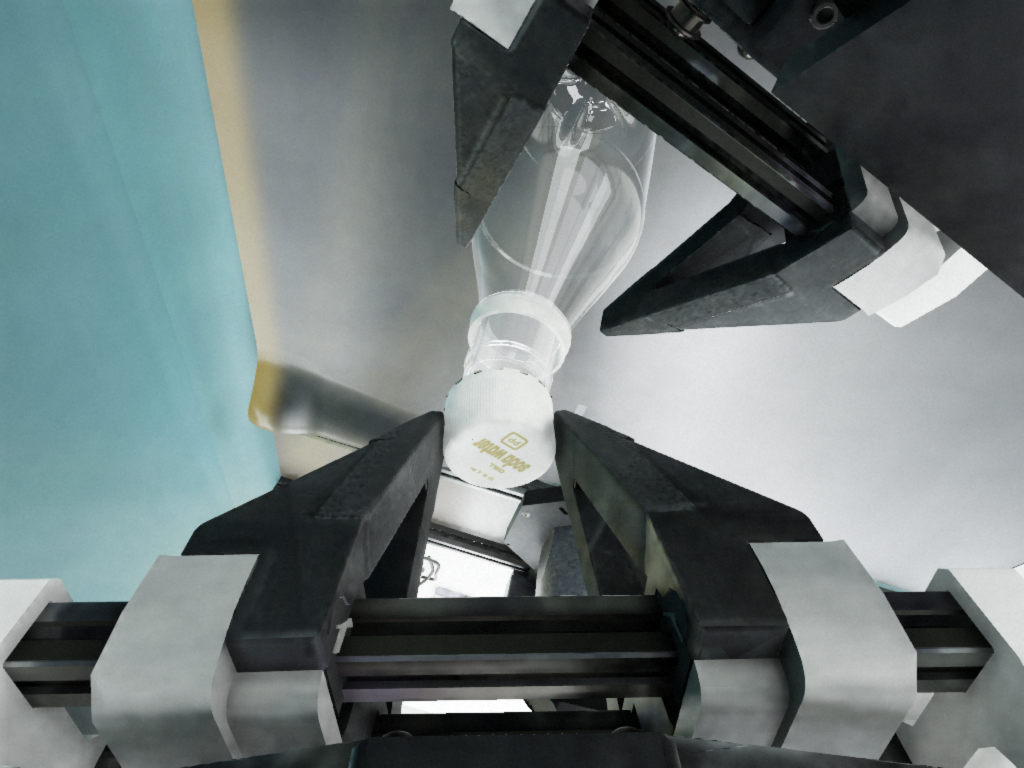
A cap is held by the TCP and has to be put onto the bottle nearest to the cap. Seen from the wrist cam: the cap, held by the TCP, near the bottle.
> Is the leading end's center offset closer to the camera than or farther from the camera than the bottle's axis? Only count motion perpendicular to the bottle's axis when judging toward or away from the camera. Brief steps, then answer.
Leading end at (498, 406), bottle at (504, 385)
Gap along the axis ≈ 6.3 mm
Pushed straight on, it lands at (504, 389)
Its miss has a component of 3.6 px farther from the camera
Scale that way ≈ 2.15 px/mm
Offset = 3.6 / 2.15 = 1.7 mm
=> Farther

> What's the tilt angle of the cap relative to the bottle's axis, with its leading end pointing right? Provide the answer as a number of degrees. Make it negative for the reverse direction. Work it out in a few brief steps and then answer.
Leading end at (498, 406)
10 mm back along its center line: (499, 433)
If it were straight, that would be at (490, 434)
The difference has a component of 8.1 px right
At about 3.68 px/mm, that's 8.1 / 3.68 = 2.2 mm
Its tail end leans asin(2.2 / 10) = 13° that way, so its leading end points left
=> -13

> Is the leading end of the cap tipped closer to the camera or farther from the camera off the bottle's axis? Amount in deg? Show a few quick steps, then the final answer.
Leading end at (498, 406)
10 mm back along its center line: (499, 433)
If it were straight, that would be at (490, 434)
The difference has a component of 2.9 px closer to the camera
At about 2.07 px/mm, that's 2.9 / 2.07 = 1.4 mm
Its tail end leans asin(1.4 / 10) = 8° that way, so its leading end points farther from the camera
=> 8 deg farther
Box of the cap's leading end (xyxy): [444, 366, 552, 441]
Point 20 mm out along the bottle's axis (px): (487, 441)
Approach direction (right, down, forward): [0.22, -0.75, 0.63]
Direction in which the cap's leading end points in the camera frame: [-0.03, -0.70, 0.71]
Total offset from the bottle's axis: 1.7 mm
